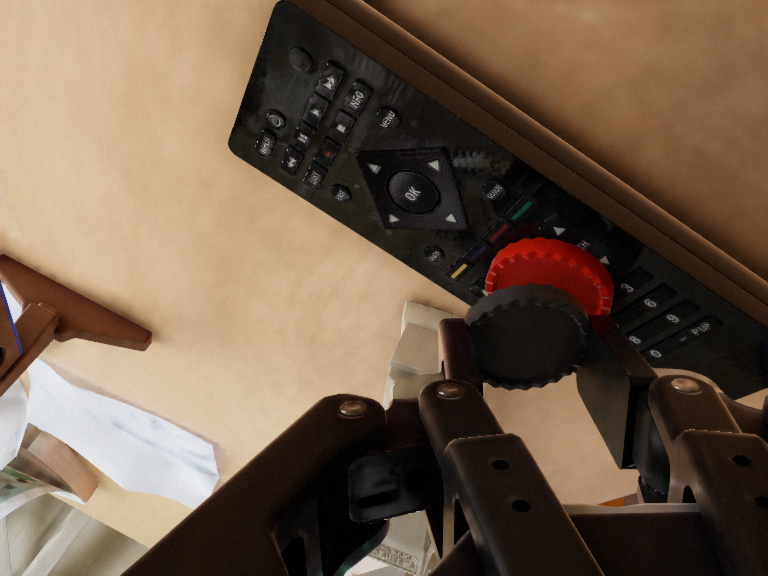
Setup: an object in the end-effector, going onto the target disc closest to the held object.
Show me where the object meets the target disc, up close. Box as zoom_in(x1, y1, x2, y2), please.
zoom_in(390, 120, 690, 420)
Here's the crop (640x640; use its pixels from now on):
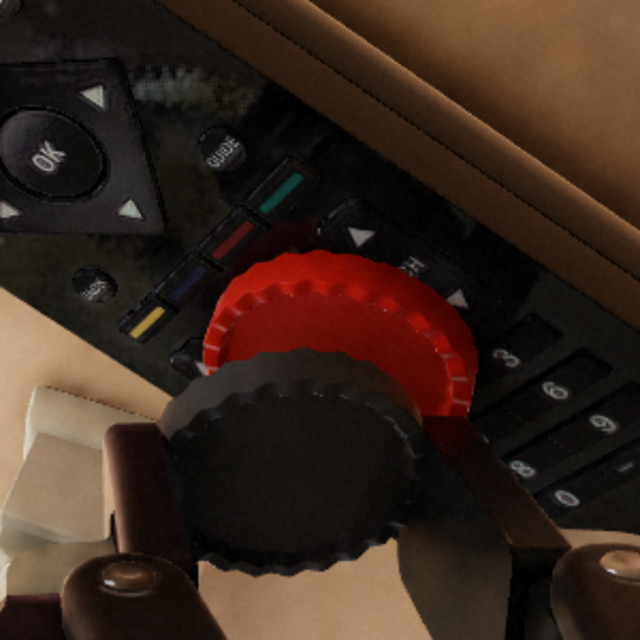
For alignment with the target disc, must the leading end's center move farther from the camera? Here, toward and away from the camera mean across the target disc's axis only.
No
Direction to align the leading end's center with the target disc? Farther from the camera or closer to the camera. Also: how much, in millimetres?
1.4 mm closer
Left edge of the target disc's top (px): x=201, y=344
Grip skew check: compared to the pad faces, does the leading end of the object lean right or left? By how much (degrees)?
0°
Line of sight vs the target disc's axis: 48°
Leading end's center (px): x=281, y=449
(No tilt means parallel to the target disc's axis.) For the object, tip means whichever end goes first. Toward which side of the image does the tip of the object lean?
Left
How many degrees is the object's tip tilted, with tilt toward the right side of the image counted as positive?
-20°
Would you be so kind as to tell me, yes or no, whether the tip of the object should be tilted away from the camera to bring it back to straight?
No
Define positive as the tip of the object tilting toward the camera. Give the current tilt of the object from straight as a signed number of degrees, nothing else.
-9
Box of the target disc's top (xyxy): [201, 283, 469, 468]
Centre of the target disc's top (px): x=331, y=381
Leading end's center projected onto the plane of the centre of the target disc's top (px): x=302, y=380
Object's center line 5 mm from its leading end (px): x=288, y=478
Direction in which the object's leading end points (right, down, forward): [0.01, -0.65, 0.76]
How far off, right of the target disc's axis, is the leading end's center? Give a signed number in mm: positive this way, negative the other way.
-3.4
